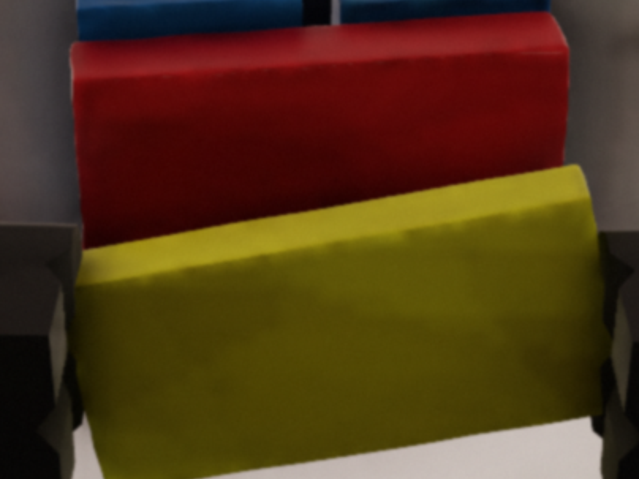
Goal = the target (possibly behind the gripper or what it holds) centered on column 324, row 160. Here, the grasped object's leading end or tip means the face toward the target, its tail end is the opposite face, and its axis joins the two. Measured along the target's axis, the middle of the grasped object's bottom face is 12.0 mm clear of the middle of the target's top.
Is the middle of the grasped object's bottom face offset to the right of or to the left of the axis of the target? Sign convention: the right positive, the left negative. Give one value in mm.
-1.8
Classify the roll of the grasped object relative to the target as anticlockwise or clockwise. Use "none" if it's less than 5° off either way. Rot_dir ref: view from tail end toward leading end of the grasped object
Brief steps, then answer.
Across its leading end, its midline runs from (89, 353) to (597, 267)
Matched to the target, that would run from (82, 314) to (600, 308)
So it's rolled about 10° anticlockwise
So: Anticlockwise
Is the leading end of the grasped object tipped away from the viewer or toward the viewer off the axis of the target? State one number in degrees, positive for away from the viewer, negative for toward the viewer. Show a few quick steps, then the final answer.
If it were straight, the grasped object would be seen about 37° from end-on
It's seen about 28° from end-on
Its tail end leans 37 - 28 = 9° toward the viewer, so its leading end points away from the viewer
So: 9
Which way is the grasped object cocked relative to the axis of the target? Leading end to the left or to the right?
Right
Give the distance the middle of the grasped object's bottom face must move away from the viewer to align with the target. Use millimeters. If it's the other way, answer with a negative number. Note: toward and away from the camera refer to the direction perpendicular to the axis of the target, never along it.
-7.2
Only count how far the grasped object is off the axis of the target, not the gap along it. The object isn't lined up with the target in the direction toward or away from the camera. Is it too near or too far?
Too far
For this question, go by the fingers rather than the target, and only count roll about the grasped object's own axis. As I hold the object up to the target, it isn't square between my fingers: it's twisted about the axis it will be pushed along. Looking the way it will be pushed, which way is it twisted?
Counterclockwise
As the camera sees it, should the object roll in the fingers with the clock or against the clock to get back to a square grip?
with the clock
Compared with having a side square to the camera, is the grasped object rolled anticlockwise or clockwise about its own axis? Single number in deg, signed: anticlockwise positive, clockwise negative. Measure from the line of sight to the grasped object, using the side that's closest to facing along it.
10
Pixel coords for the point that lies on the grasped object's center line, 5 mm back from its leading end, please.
(340, 340)
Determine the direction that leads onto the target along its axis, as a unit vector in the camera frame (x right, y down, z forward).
[-0.11, -0.46, 0.88]
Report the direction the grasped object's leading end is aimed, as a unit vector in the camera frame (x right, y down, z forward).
[0.02, -0.33, 0.94]
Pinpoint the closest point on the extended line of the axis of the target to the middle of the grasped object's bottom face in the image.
(344, 236)
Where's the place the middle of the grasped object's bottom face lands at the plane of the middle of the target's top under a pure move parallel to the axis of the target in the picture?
(321, 231)
